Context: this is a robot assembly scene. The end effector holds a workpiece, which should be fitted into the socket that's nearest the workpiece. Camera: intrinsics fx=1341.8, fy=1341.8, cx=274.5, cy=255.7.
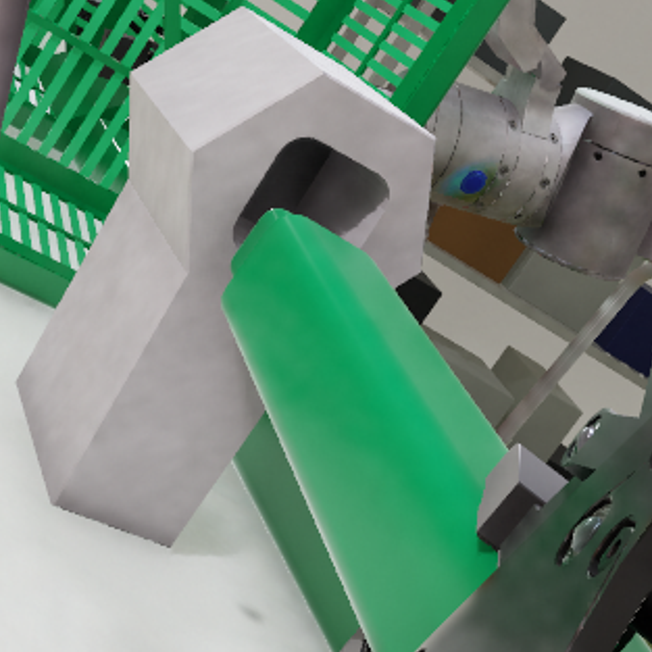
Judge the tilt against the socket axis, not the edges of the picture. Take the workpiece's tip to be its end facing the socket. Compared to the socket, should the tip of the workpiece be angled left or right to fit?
Left.
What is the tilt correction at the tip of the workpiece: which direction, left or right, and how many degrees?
Left, 5°
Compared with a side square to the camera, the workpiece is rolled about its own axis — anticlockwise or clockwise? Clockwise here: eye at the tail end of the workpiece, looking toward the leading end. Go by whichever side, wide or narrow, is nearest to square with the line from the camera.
Anticlockwise
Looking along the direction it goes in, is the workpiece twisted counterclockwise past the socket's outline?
No.
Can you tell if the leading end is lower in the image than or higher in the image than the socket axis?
Lower
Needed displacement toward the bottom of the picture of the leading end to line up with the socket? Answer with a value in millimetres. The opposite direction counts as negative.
-4.9
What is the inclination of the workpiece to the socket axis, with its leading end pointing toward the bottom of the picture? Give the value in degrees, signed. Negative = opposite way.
0
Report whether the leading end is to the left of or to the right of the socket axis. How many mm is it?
Left, 8.2 mm
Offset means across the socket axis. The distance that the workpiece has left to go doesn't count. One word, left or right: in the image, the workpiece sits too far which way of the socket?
left
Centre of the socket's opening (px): [312, 214]
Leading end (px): [280, 255]
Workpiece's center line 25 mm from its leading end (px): [314, 314]
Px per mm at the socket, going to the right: 5.0
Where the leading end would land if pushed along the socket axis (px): [271, 243]
